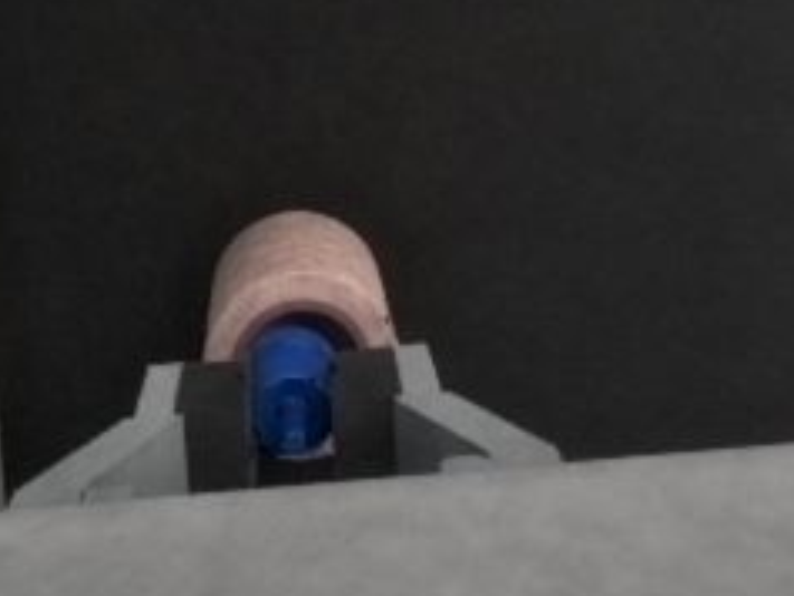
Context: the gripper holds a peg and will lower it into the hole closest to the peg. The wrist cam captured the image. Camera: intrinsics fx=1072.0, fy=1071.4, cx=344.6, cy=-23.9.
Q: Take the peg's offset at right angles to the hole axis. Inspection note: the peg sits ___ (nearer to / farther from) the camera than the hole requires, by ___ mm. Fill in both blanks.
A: Nearer to, 2.1 mm

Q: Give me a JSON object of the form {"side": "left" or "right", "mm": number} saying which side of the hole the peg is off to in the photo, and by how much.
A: {"side": "left", "mm": 1.6}

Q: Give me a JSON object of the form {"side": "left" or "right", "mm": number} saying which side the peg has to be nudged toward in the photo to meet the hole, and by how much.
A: {"side": "right", "mm": 1.6}

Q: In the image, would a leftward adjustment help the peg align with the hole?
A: No
